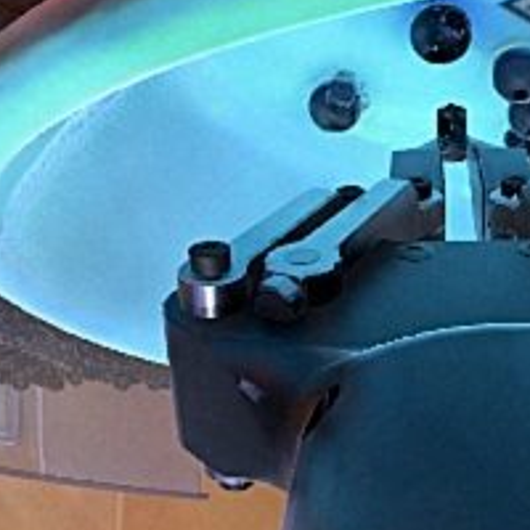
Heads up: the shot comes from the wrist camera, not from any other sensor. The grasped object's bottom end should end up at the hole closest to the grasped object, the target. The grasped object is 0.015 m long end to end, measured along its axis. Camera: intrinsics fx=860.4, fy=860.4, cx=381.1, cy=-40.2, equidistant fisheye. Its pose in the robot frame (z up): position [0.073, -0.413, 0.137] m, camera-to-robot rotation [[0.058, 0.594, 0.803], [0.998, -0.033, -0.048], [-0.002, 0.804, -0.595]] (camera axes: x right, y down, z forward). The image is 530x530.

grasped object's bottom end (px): (451, 104)
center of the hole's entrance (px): (441, 54)
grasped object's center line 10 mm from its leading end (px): (452, 138)
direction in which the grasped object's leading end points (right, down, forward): [0.01, -0.81, 0.59]
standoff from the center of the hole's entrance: 0.0146 m
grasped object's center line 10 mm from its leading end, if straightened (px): (452, 138)
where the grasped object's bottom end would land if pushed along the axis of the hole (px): (449, 58)
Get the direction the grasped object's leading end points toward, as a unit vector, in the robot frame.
[-0.01, 0.01, -1.00]
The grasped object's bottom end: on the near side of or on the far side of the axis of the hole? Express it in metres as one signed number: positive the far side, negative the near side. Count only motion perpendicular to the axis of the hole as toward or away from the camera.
0.0024
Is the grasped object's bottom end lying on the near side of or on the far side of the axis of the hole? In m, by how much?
far side, 0.0024 m
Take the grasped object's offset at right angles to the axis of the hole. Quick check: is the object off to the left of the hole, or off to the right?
It's off to the right.
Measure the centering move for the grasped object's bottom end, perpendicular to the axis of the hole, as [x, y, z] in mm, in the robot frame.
[-2.4, -2.1, 0.0]
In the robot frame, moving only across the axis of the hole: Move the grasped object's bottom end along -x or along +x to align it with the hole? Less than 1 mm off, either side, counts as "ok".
-x
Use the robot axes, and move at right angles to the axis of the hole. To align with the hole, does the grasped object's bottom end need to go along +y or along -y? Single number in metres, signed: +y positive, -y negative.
-0.0021
